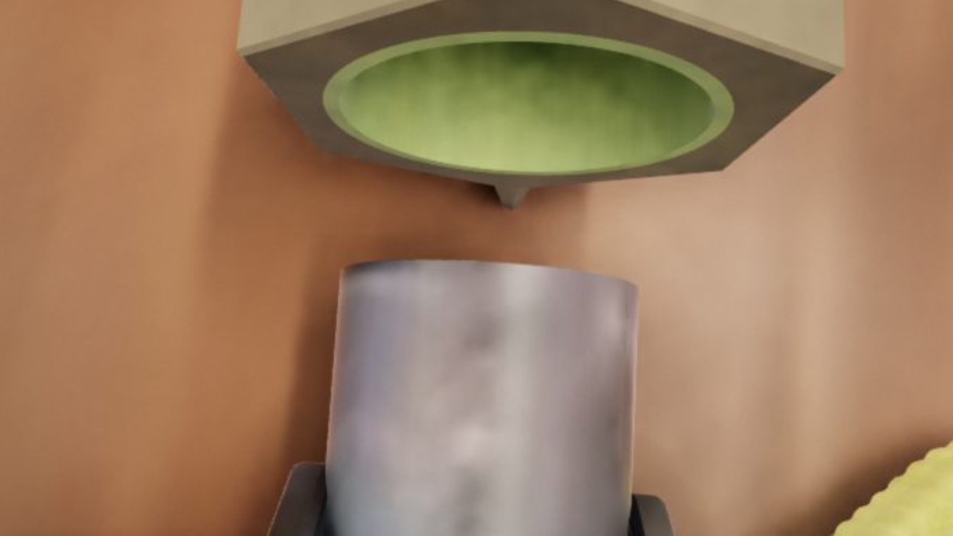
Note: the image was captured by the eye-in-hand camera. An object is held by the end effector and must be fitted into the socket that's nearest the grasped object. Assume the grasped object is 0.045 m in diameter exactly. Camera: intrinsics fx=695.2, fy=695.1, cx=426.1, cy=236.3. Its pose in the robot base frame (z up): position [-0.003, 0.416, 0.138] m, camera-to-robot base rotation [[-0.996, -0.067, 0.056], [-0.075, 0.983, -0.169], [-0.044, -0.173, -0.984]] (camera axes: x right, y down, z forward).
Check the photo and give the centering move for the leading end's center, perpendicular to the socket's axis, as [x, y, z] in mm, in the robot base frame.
[-2.2, 0.0, 21.1]
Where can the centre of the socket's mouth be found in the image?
(519, 122)
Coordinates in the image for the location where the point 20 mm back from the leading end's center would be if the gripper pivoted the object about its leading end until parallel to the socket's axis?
(478, 414)
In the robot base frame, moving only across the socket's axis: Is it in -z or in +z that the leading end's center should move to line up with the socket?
+z
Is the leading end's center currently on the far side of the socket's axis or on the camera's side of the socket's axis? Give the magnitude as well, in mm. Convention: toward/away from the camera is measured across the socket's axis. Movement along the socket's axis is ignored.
20.9 mm to the far side
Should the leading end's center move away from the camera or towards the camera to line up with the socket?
towards
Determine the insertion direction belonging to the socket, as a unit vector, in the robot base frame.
[0.00, -1.00, 0.00]
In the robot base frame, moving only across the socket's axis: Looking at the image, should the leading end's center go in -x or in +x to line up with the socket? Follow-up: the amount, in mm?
2.2 mm -x
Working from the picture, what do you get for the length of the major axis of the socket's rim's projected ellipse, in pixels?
375
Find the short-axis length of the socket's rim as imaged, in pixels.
130
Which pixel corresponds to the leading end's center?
(487, 281)
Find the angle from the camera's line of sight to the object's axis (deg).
83.4
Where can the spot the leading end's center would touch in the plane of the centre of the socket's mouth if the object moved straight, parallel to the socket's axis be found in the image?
(494, 166)
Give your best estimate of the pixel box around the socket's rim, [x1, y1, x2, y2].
[339, 41, 714, 171]
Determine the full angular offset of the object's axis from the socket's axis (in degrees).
0.2
